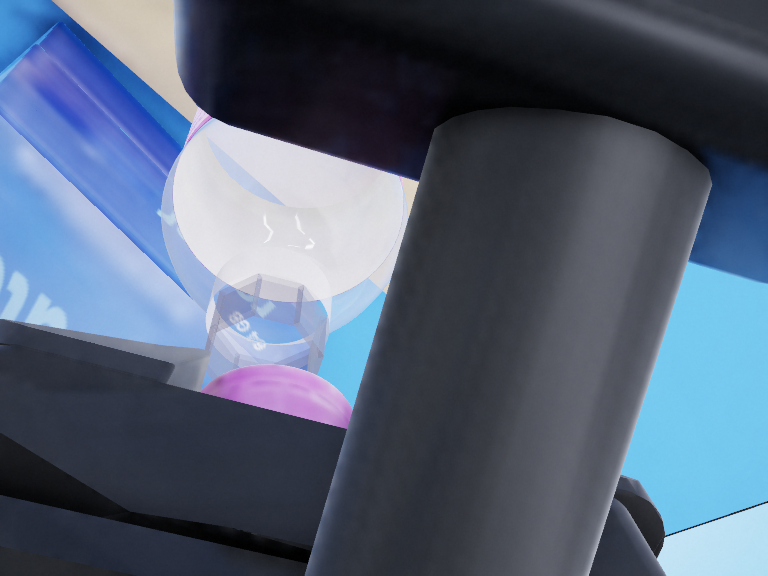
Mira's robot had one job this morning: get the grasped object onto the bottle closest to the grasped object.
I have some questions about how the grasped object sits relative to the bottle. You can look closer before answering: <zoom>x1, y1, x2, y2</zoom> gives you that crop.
<zoom>110, 180, 420, 490</zoom>
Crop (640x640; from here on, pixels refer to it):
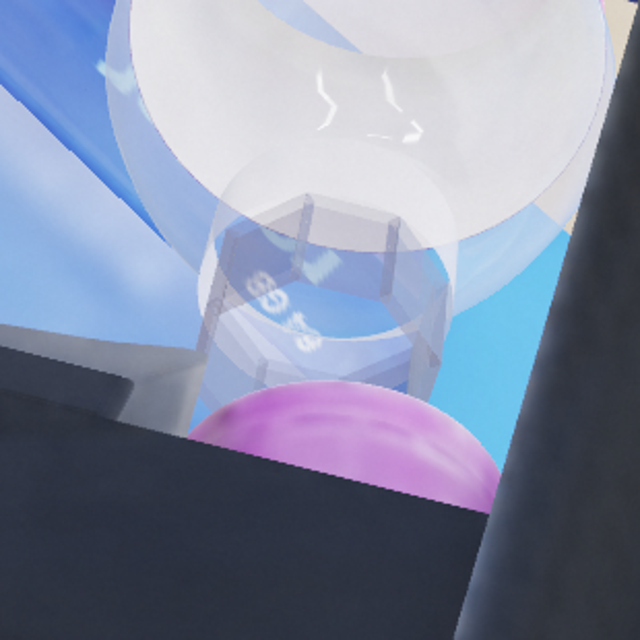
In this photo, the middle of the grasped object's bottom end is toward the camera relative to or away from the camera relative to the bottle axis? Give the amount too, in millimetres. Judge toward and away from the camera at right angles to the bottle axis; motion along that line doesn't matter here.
toward, 2.2 mm
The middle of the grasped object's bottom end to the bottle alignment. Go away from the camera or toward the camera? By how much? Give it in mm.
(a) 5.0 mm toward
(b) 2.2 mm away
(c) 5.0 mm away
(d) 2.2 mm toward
b
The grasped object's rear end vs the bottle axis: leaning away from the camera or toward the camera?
away
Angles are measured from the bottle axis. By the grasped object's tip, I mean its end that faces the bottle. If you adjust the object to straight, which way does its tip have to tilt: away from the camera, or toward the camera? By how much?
Away from the camera, 2.6 degrees
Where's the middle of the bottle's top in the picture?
[314, 372]
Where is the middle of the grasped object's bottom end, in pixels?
[337, 507]
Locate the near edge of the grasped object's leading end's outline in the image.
[358, 379]
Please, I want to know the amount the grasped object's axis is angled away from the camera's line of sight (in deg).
45.5°
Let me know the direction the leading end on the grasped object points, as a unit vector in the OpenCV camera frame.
[0.00, -0.60, 0.80]
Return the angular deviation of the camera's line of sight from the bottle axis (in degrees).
39.1°
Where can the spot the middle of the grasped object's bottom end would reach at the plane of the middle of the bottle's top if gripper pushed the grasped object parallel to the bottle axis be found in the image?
[357, 361]
